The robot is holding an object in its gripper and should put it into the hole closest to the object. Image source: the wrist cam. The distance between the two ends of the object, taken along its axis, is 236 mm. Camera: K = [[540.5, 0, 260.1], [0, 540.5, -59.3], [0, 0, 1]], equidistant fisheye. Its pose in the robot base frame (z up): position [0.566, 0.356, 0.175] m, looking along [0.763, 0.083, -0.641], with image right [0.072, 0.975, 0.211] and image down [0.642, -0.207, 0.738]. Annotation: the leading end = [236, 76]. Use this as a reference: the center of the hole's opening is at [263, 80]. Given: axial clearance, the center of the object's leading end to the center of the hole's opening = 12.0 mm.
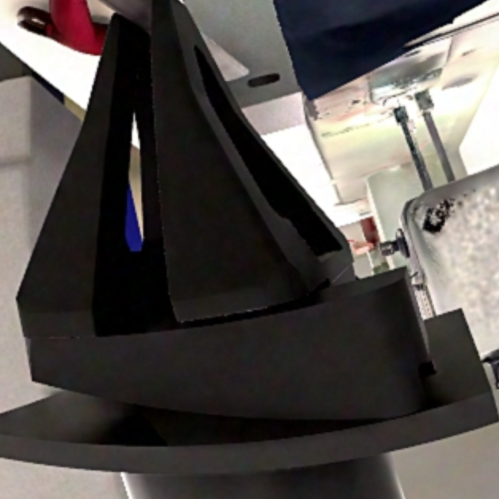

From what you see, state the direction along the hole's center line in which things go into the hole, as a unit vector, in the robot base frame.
[1.00, 0.06, 0.00]
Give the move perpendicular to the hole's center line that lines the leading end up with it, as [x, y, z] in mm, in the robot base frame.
[-0.5, 9.2, -1.3]
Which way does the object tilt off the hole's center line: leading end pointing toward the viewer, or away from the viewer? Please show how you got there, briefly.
Leading end at [236, 76]
50 mm back along its center line: [181, 37]
If it were straight, that would be at [208, 3]
The difference has a component of 20.1 px toward the viewer
At about 2.86 px/mm, that's 20.1 / 2.86 = 7.0 mm
Its back end leans asin(7.0 / 50) = 8° that way, so its leading end points away from the viewer
Final answer: away
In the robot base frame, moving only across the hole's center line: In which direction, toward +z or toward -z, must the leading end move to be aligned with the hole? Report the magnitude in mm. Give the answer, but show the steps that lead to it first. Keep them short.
Move to the right ≈ 9.3 mm, along [-0.05, 0.99, -0.09]
Move away from the viewer ≈ 0.5 mm, along [0.01, -0.09, -1.00]
z: 9.3 × -0.09 + 0.5 × -1.0 = -1.3 mm
Final answer: 1.3 mm -z
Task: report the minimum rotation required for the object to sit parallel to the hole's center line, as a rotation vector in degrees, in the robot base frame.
[1, -9, -11]
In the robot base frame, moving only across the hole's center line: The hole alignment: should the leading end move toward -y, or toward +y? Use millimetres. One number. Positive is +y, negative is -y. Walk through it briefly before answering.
Move to the right ≈ 9.3 mm, along [-0.05, 0.99, -0.09]
Move away from the viewer ≈ 0.5 mm, along [0.01, -0.09, -1.00]
y: 9.3 × 0.99 + 0.5 × -0.09 = 9.2 mm
Final answer: 9.2
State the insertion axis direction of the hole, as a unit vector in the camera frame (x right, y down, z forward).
[0.13, 0.63, 0.77]
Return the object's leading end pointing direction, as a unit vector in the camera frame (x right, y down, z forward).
[0.28, 0.45, 0.85]
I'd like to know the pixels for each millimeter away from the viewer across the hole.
2.3
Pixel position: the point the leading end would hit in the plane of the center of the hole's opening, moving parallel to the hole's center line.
[241, 88]
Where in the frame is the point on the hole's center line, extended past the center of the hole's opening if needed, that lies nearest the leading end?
[259, 67]
